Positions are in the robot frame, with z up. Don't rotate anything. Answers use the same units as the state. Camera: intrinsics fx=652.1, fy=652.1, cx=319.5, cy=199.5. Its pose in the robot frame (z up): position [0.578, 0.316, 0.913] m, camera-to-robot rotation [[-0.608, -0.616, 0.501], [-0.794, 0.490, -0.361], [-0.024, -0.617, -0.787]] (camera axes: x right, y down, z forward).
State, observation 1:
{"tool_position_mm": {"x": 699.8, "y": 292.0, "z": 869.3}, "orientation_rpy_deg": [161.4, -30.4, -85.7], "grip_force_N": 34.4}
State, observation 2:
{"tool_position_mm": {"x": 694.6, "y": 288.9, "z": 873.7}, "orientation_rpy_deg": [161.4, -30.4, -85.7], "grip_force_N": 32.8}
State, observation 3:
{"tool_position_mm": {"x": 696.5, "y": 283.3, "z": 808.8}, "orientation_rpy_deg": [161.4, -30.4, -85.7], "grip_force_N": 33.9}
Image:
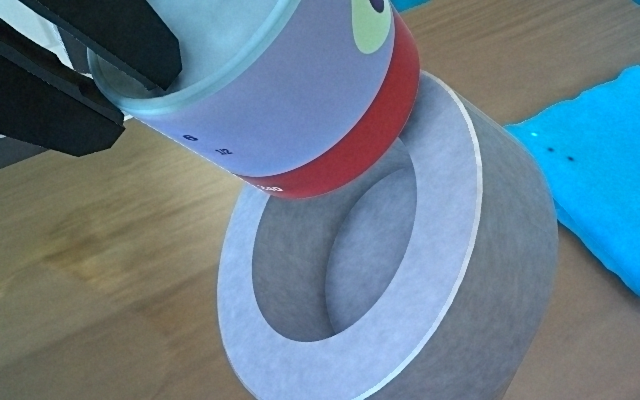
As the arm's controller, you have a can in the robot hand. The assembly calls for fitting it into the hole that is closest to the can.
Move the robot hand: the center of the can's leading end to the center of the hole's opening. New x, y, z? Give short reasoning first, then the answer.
Now at {"x": 696.5, "y": 283.3, "z": 808.8}
Move by {"x": -25.1, "y": 17.6, "z": -21.3}
x: 696.5 - 25.1 = 671.4
y: 283.3 + 17.6 = 300.9
z: 808.8 - 21.3 = 787.5
=> {"x": 671.4, "y": 300.9, "z": 787.5}
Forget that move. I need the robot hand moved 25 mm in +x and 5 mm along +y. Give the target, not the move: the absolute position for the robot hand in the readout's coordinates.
{"x": 721.5, "y": 288.3, "z": 808.8}
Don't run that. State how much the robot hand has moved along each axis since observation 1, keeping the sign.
{"x": -3.3, "y": -8.7, "z": -60.5}
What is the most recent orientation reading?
[161.4, -30.4, -85.7]
